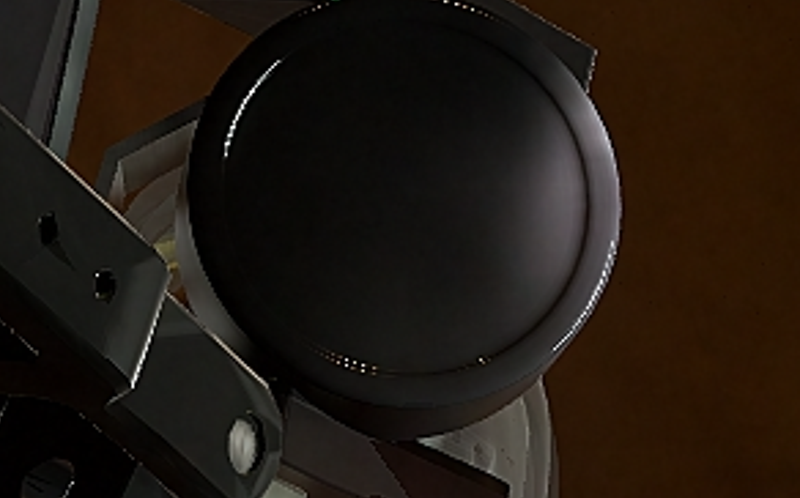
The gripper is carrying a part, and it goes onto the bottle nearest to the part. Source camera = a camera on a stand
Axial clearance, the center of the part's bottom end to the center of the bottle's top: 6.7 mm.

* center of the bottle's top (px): (243, 258)
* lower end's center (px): (382, 237)
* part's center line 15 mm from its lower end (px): (404, 201)
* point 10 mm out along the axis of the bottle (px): (240, 232)
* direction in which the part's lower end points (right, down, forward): [-0.07, 0.17, 0.98]
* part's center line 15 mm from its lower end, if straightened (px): (381, 197)
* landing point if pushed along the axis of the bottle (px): (382, 254)
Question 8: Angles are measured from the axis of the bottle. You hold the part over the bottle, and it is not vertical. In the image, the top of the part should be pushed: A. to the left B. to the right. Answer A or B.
A
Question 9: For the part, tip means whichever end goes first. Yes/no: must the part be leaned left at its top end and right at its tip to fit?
yes
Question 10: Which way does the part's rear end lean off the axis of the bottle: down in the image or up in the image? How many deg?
down, 1.2 degrees
